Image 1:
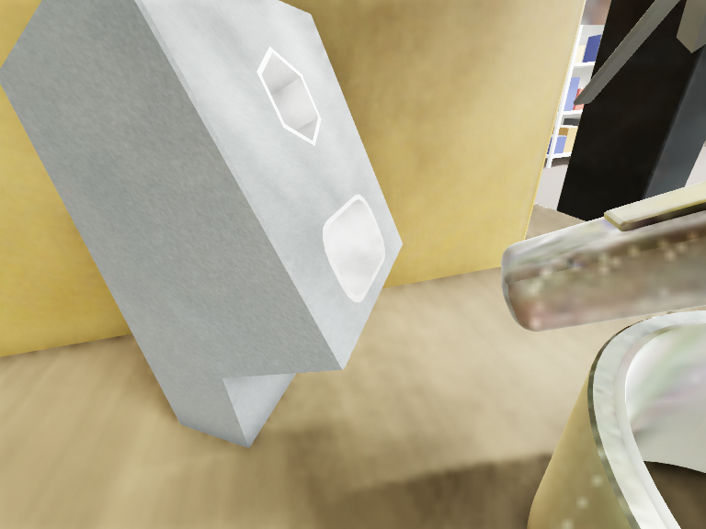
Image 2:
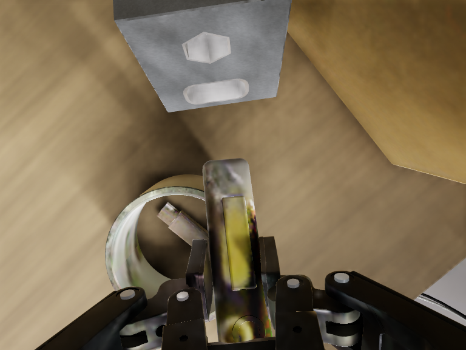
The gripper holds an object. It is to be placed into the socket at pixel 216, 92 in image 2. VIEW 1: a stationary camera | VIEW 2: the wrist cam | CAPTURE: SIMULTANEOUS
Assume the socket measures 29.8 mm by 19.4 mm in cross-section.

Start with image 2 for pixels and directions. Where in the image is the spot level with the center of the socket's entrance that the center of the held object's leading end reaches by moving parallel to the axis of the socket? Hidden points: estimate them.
(218, 109)
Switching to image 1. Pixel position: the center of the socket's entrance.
(359, 243)
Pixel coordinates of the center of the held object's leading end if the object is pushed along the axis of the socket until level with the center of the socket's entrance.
(386, 308)
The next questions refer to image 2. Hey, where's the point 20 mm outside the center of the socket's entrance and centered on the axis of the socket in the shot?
(221, 128)
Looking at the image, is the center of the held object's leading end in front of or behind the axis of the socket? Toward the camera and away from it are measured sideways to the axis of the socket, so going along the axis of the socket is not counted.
behind
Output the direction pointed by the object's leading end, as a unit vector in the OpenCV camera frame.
[-0.11, -0.94, 0.32]
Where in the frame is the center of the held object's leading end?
(224, 161)
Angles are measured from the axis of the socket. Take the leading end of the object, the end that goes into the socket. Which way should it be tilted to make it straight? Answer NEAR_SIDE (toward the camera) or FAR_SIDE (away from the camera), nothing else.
NEAR_SIDE
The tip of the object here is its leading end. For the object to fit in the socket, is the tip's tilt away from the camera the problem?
Yes
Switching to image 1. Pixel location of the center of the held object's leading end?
(505, 288)
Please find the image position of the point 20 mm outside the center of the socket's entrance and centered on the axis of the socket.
(433, 222)
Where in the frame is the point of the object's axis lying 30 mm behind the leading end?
(675, 248)
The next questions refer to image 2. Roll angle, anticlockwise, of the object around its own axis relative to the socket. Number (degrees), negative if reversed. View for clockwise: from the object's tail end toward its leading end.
-8
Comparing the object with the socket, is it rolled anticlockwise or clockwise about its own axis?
clockwise
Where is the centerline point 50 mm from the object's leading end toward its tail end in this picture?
(235, 254)
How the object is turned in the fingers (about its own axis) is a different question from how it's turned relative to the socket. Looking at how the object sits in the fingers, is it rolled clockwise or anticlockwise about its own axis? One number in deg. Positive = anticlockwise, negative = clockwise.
-8
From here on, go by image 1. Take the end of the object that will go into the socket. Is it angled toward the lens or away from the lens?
Away from the lens
